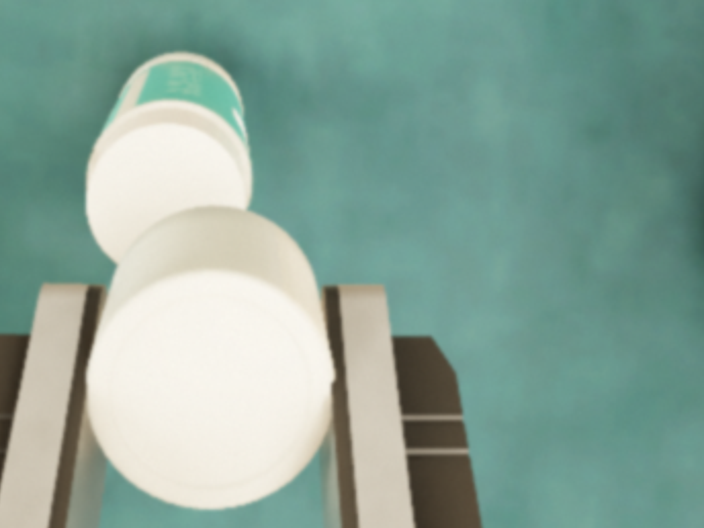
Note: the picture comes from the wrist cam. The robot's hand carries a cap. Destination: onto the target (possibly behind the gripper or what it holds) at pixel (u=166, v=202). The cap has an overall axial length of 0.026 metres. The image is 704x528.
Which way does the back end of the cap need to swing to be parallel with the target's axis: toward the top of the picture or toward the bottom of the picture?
up
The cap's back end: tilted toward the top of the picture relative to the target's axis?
no
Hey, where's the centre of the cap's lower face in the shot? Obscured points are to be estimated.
(214, 307)
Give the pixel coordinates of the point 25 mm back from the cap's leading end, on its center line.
(210, 389)
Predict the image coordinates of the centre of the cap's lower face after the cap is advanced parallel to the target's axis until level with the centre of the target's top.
(214, 257)
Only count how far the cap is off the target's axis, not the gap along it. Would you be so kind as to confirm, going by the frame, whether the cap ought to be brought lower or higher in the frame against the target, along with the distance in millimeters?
Higher, 7.8 mm
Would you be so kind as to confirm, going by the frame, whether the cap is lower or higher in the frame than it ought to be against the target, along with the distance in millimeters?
Lower, 7.8 mm
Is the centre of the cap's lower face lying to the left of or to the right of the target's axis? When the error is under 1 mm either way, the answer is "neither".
right
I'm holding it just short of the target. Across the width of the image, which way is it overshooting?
To the right.
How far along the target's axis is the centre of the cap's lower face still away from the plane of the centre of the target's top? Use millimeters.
Hard to tell from nearly end-on: roughly 14 to 33 mm. A side view would settle it.
